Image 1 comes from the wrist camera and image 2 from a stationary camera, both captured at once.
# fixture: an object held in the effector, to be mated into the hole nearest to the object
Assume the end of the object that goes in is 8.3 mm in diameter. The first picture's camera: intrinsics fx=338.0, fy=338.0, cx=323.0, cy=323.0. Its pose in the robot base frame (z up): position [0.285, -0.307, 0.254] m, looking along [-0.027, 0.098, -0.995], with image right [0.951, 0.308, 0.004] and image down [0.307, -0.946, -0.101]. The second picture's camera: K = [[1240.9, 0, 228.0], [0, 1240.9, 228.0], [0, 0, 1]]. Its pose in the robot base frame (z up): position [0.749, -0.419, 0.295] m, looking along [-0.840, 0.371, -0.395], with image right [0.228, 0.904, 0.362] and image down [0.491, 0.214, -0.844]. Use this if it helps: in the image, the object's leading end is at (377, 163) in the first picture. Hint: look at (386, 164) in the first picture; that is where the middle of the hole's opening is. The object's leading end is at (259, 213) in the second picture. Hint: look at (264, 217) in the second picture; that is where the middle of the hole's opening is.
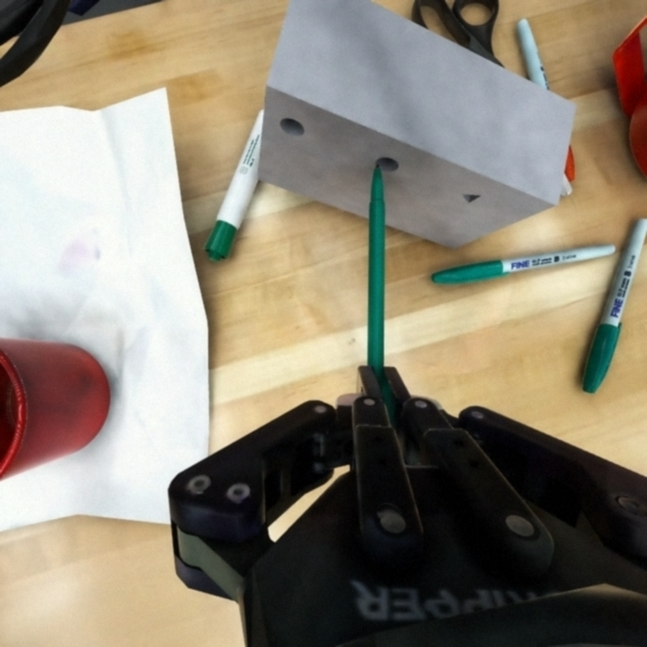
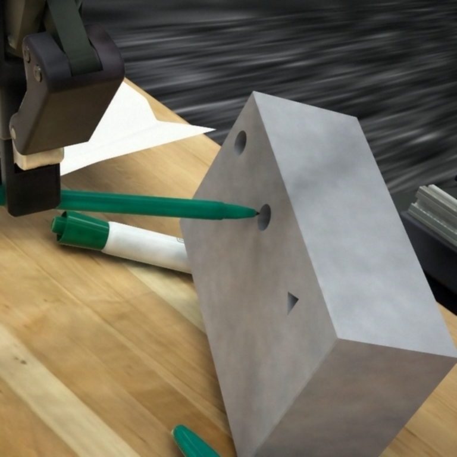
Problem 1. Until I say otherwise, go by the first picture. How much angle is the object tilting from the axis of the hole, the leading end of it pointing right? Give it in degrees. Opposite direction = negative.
-12.4
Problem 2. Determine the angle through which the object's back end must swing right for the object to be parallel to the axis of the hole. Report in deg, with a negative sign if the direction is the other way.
-12.4
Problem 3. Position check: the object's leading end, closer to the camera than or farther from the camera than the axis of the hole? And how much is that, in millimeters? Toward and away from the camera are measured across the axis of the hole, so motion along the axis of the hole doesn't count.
0.6 mm farther
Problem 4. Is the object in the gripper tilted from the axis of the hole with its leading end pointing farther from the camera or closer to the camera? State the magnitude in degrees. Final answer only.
1.6 degrees closer
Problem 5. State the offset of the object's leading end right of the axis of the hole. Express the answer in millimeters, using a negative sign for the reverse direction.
-4.9
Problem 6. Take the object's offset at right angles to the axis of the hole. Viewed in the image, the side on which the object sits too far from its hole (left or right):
Left
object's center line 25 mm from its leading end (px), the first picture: (377, 209)
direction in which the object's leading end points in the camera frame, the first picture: [0.02, -1.00, 0.08]
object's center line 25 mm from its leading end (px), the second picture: (214, 210)
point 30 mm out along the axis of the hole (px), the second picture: (204, 205)
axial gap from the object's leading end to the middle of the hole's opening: 0.2 mm
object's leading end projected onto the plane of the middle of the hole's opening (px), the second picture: (260, 213)
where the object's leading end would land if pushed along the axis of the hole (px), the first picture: (377, 163)
